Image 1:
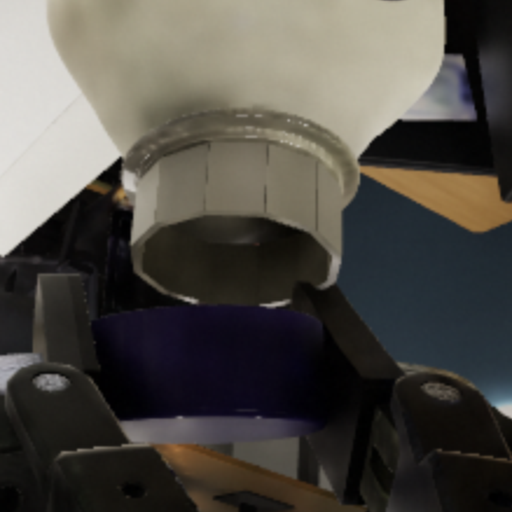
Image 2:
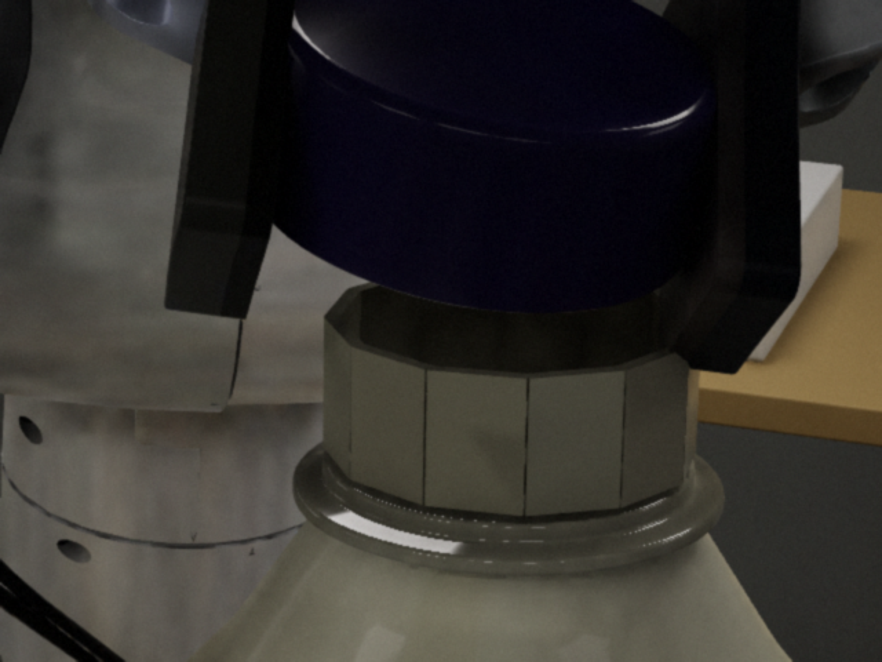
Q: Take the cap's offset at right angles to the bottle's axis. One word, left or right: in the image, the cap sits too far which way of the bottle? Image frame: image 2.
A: left

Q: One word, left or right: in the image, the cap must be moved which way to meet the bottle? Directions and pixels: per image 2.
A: right

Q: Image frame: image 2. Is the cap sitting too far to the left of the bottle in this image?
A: Yes

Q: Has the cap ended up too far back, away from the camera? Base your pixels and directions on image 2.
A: No

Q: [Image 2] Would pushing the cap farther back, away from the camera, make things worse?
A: No

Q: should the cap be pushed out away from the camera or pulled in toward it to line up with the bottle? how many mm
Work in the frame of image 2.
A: pushed out away from the camera, 4.3 mm

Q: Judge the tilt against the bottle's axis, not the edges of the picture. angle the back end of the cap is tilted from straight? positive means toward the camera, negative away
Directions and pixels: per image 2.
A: +10°

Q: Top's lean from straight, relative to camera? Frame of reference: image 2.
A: 10° toward the camera.

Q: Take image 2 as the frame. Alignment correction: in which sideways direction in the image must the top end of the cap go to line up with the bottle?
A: Left

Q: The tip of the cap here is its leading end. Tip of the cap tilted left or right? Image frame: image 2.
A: Left
